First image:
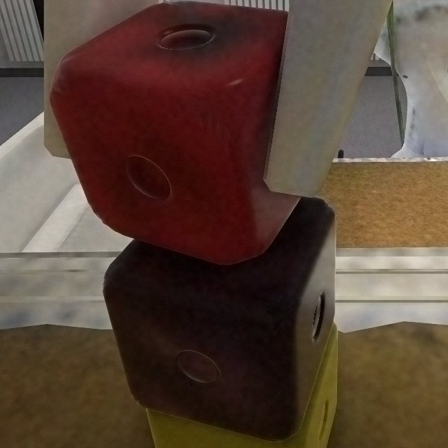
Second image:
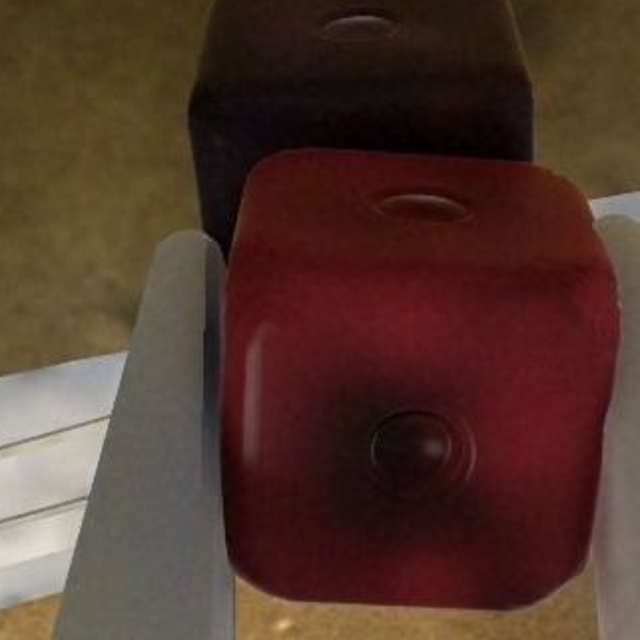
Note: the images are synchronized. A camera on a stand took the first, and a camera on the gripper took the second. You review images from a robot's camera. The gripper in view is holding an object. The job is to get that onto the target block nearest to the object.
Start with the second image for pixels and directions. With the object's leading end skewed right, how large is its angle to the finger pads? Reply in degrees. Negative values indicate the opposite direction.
0
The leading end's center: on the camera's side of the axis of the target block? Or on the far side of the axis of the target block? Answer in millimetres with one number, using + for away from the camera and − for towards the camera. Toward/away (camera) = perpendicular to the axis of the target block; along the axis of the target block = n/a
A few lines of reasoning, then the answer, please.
The second image: leading end at (404, 297), target block at (367, 246)
The first image: leading end at (217, 196), target block at (228, 229)
Let g be the gap along the axis, d the offset away from the second image's camera, and s the offset to the right in the second image
s ≈ 3.7 mm
In the second image it looks 5.4 mm out along the axis: 0.49 g + 0.87 d - 0.02 s = 5.4
In the first image it looks 6.5 mm out along the axis: 0.8 g + 0.52 d + 0.29 s = 6.5
Solving: g = 4.2 mm, d = 3.9 mm
So: 3.9
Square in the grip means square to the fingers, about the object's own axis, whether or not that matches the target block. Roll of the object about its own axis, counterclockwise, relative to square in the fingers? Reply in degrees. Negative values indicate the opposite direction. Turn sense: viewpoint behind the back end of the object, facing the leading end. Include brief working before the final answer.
Across its leading end, its midline runs from (248, 288) to (558, 306)
Square in the fingers, that would run from (249, 303) to (559, 291)
So it's rolled about 6° clockwise
So: -6
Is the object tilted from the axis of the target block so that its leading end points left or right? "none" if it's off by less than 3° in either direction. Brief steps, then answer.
Leading end at (404, 297)
30 mm back along its center line: (413, 438)
If it were straight, that would be at (411, 476)
The difference has a component of 2.6 px right
At about 11.61 px/mm, that's 2.6 / 11.61 = 0.2 mm
Its back end leans asin(0.2 / 30) = 0° that way
So: none
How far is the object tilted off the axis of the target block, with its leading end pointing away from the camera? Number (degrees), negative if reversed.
7
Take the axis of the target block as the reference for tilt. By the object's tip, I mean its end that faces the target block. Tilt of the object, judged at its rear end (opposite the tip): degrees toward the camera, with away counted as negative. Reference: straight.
7°
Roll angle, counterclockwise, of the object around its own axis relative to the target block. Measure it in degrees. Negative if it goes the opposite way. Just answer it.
-8
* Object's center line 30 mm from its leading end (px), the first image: (189, 53)
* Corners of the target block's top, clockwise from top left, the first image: (188, 173), (334, 195), (286, 311), (98, 272)
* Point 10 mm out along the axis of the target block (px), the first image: (223, 185)
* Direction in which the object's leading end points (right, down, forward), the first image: [0.05, 0.81, 0.59]
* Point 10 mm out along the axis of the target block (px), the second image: (367, 295)
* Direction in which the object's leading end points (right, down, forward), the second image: [-0.04, -0.39, 0.92]
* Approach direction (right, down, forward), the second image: [-0.04, -0.51, 0.86]
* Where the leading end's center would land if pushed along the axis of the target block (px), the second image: (403, 276)
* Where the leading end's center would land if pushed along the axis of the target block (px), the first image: (219, 215)
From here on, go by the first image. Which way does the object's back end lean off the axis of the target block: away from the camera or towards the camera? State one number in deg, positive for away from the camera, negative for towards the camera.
-6
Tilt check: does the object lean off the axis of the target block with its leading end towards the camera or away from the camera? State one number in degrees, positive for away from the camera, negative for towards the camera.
6
